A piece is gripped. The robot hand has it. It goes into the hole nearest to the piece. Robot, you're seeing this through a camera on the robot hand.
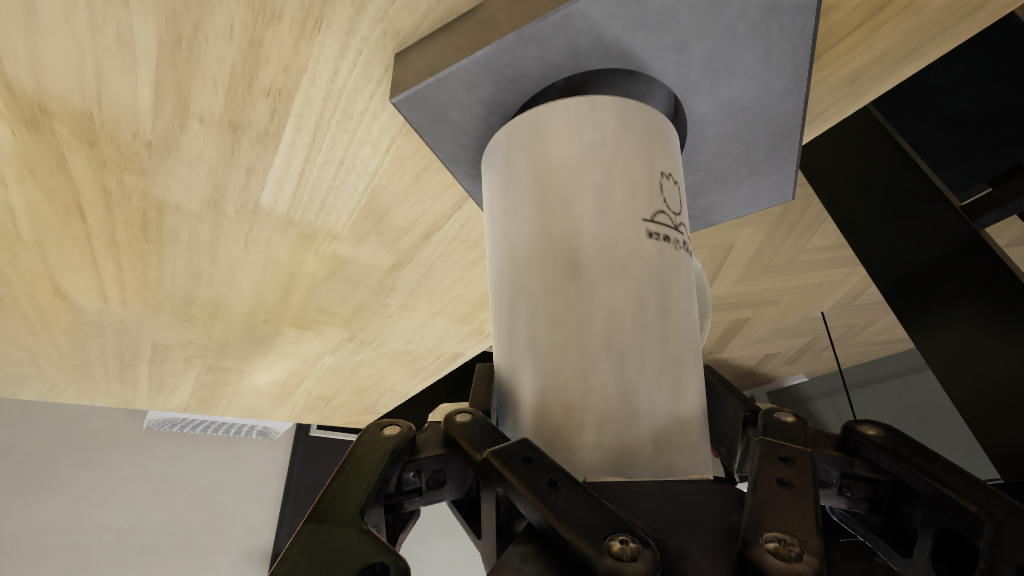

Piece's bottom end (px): (576, 166)
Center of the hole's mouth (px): (589, 159)
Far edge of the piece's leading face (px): (590, 211)
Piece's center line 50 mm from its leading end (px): (585, 272)
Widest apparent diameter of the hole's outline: 197 px
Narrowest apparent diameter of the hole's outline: 144 px
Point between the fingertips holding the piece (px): (587, 377)
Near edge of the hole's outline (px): (571, 75)
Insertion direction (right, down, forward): [-0.07, -0.85, 0.52]
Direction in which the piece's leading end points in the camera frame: [-0.02, -0.94, 0.33]
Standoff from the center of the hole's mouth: 1.1 cm
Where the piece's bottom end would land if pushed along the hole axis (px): (573, 149)
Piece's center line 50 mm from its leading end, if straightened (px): (597, 258)
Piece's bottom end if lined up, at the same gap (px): (593, 175)
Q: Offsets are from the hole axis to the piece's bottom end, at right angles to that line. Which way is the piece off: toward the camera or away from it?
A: Toward the camera, 8 mm.
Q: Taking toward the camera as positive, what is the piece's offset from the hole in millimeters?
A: 8 mm
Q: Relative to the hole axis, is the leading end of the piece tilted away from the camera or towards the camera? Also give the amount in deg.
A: Towards, 11°
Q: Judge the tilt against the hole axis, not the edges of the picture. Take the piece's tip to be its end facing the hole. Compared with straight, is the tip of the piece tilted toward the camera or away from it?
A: The tip is tilted 11° toward the camera.
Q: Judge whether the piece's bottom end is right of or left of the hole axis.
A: Left
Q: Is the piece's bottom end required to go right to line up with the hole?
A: Yes
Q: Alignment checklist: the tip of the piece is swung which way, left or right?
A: right
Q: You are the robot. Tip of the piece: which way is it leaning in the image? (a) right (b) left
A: a
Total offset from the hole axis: 1.0 cm
